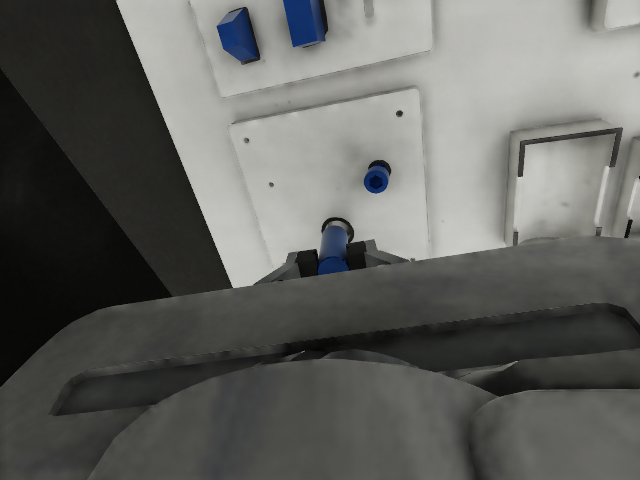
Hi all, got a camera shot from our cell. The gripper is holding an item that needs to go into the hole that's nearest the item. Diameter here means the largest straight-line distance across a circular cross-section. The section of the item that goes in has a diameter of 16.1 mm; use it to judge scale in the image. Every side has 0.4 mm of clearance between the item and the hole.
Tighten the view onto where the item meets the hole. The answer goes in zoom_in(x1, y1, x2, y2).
zoom_in(280, 210, 410, 340)
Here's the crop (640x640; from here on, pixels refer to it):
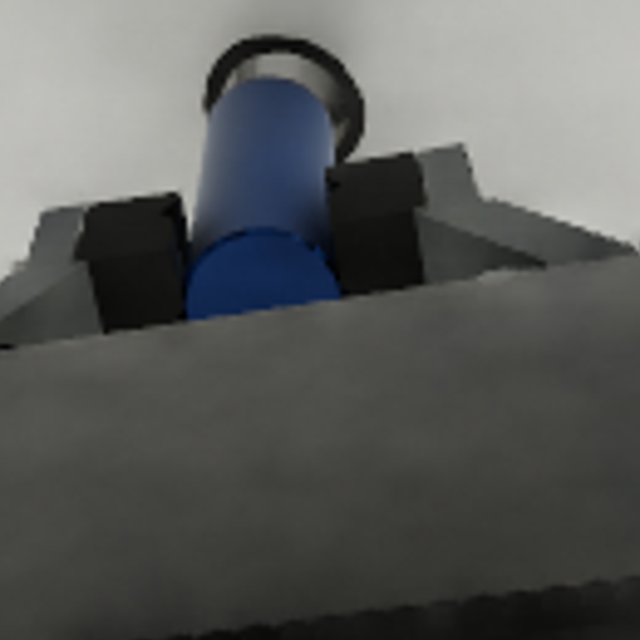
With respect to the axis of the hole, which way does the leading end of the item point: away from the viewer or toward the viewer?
away
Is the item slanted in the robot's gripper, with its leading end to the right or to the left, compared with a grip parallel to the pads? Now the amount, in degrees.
right, 1°
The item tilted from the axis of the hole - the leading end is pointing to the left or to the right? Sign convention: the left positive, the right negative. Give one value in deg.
7
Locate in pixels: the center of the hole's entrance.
(284, 110)
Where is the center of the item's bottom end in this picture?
(269, 135)
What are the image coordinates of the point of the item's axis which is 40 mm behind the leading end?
(263, 259)
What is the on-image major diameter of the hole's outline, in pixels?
129 px
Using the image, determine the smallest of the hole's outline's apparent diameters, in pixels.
110 px
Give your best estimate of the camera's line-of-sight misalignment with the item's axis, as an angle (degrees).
19°
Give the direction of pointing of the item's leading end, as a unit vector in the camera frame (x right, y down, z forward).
[0.06, -0.33, 0.94]
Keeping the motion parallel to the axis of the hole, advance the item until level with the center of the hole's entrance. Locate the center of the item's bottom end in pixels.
(286, 95)
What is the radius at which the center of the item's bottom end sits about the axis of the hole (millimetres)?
2 mm
